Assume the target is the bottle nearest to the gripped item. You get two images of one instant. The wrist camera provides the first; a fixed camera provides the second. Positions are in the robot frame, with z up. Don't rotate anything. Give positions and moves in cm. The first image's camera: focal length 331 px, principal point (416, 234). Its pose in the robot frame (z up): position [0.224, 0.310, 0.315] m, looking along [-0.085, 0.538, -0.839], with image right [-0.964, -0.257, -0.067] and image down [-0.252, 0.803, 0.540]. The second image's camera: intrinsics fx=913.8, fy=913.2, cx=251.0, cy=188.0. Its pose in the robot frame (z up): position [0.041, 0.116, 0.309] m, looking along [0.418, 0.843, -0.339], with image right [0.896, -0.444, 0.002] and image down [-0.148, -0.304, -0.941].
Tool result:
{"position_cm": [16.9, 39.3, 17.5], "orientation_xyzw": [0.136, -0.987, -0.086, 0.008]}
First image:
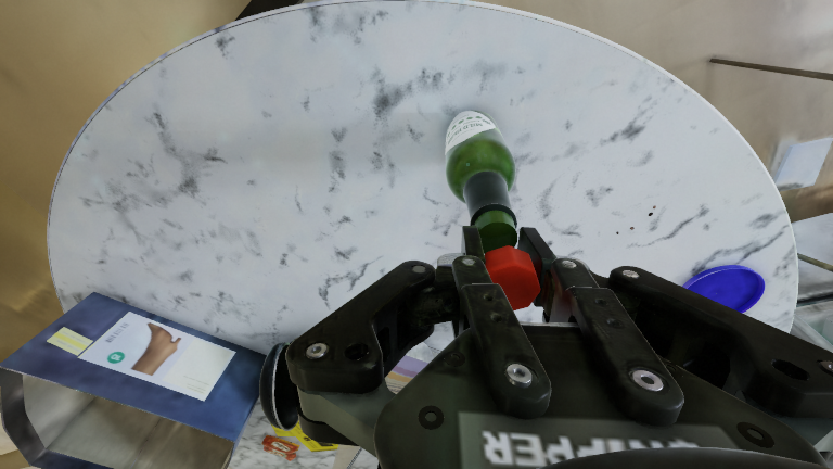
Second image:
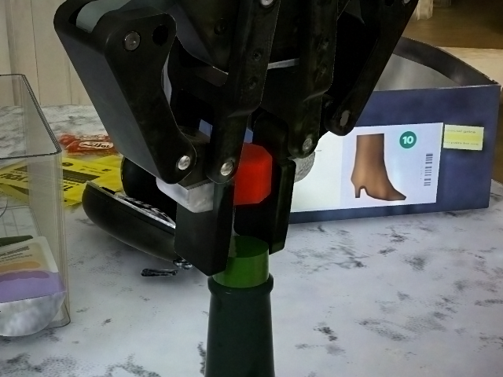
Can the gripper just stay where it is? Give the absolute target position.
[16.9, 39.3, 17.5]
